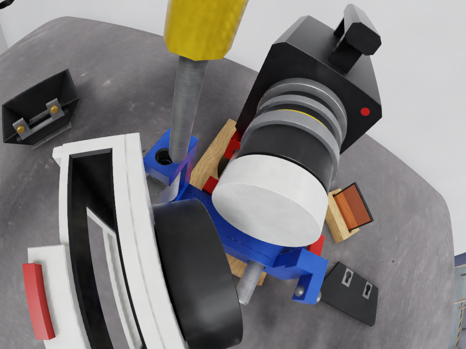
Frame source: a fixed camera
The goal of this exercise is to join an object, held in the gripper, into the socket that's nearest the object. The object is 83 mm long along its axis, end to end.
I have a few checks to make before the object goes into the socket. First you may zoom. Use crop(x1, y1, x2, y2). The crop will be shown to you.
crop(100, 110, 220, 230)
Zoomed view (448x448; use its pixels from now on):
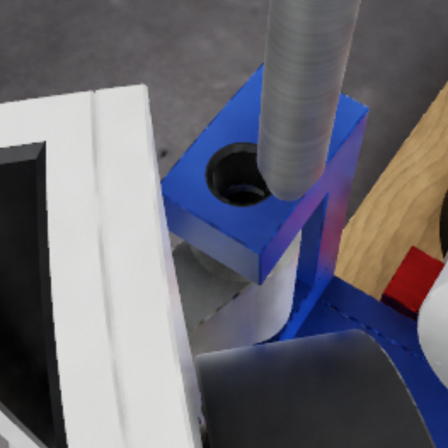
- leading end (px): (288, 185)
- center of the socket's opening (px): (242, 174)
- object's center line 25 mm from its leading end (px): (309, 31)
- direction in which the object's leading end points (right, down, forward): [-0.28, 0.44, 0.85]
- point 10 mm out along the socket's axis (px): (243, 127)
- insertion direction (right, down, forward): [-0.27, 0.46, 0.85]
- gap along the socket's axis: 11.6 mm
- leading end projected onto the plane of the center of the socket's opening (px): (283, 235)
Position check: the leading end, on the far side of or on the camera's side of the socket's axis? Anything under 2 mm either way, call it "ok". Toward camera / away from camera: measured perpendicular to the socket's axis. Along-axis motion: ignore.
camera's side
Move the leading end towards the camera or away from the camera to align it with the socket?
away
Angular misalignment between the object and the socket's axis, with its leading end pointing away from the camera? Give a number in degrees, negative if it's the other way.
+0.8
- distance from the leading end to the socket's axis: 9.9 mm
